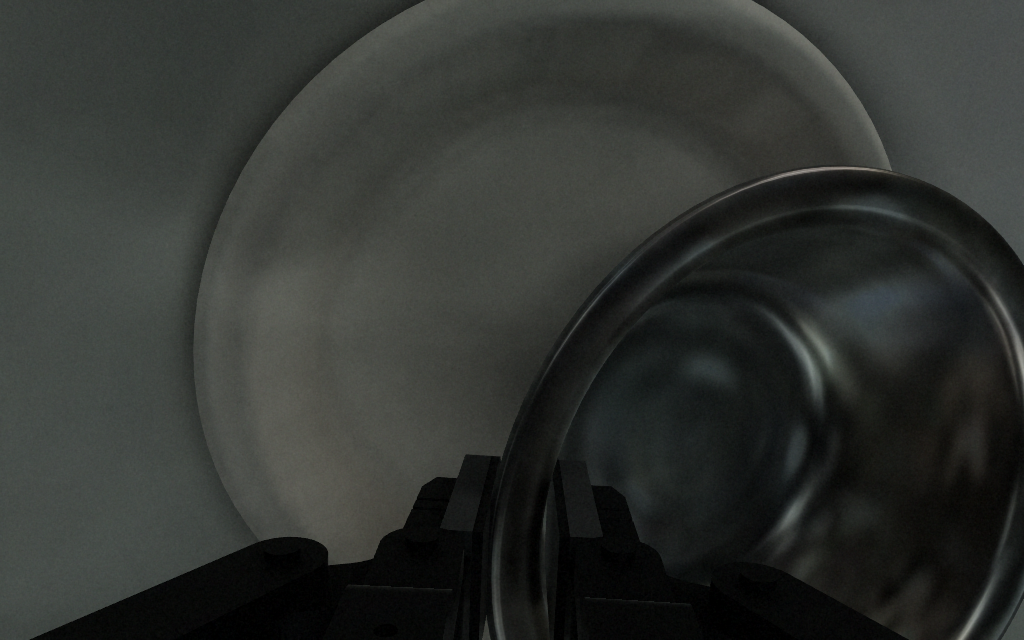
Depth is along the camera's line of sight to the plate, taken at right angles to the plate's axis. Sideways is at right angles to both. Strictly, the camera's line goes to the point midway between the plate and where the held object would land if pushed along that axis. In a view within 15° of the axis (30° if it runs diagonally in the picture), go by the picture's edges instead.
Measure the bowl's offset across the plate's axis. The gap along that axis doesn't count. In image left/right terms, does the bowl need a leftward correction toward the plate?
Yes

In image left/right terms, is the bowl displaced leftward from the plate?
No

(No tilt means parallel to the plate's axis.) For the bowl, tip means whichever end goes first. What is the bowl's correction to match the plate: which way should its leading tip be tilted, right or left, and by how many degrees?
Right, 10 degrees

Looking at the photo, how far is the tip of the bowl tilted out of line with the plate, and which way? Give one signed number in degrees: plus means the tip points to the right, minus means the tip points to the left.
-10°

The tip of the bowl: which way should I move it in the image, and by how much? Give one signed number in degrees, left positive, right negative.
-10°

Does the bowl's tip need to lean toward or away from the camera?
It needs to lean toward the camera.

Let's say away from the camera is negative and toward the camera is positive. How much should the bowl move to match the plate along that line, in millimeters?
+31.1 mm

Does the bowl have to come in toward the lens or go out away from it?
in
